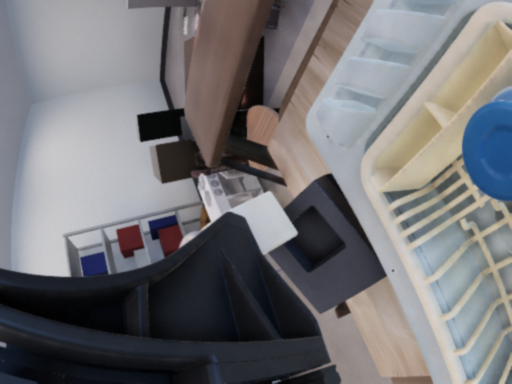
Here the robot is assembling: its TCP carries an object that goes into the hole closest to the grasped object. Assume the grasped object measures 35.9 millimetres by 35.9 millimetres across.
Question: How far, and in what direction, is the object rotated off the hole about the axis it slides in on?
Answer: 7 degrees clockwise

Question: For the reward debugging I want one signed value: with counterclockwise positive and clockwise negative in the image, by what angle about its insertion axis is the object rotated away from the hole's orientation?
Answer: -7°
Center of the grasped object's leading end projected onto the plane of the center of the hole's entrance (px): (277, 217)

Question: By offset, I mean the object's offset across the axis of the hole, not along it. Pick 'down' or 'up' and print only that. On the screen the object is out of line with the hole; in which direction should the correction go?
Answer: down

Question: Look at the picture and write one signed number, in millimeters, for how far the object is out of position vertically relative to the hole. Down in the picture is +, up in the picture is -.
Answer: -14.6 mm
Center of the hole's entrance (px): (310, 240)
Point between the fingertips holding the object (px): (218, 231)

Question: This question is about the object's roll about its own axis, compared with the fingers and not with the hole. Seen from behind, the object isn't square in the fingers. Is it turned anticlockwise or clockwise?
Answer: clockwise
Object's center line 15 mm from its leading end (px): (255, 229)
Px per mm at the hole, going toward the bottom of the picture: 1.2
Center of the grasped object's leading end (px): (266, 224)
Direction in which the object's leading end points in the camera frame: [0.50, -0.14, 0.86]
